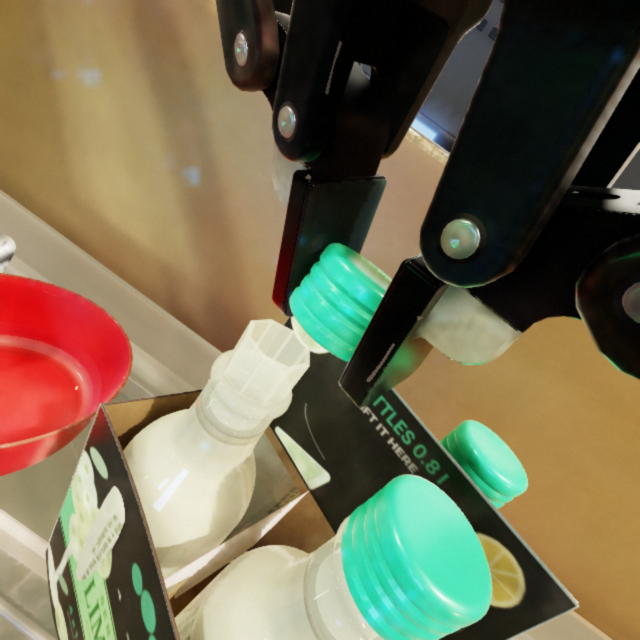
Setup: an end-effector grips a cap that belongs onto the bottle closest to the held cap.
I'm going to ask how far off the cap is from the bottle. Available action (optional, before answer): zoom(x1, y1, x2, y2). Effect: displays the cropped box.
zoom(160, 240, 410, 490)
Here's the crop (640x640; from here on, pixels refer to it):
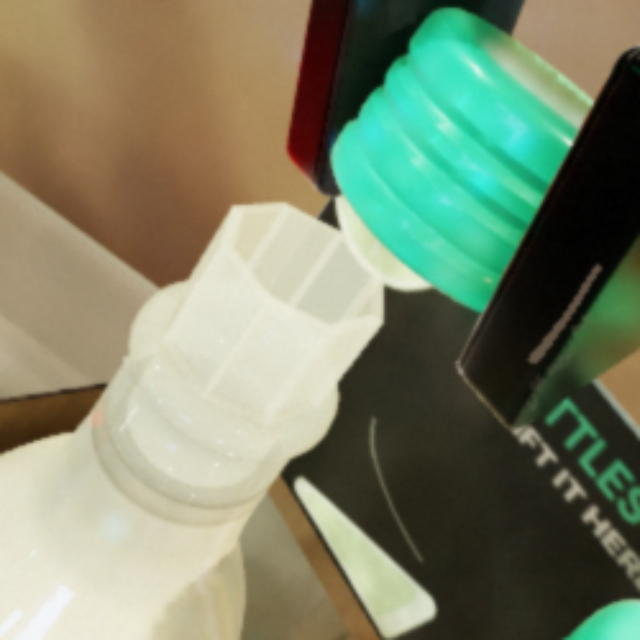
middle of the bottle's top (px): (307, 263)
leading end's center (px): (437, 228)
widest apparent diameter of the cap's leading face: 267 px
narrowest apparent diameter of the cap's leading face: 93 px
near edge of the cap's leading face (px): (412, 278)
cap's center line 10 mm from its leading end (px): (501, 150)
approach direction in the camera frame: [-0.53, 0.74, 0.42]
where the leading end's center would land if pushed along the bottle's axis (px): (365, 323)
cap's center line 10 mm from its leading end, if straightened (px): (496, 149)
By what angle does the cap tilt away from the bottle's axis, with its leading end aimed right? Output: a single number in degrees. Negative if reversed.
-3
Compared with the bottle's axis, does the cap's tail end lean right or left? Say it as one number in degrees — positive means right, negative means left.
3
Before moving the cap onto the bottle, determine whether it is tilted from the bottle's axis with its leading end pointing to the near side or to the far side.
near side
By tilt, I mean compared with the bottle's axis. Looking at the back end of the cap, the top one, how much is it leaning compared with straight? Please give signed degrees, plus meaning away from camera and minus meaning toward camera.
+5°
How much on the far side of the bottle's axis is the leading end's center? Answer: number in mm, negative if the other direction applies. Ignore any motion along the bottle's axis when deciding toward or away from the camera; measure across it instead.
-3
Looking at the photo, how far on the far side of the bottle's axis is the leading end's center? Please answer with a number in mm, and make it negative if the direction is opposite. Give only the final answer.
-3
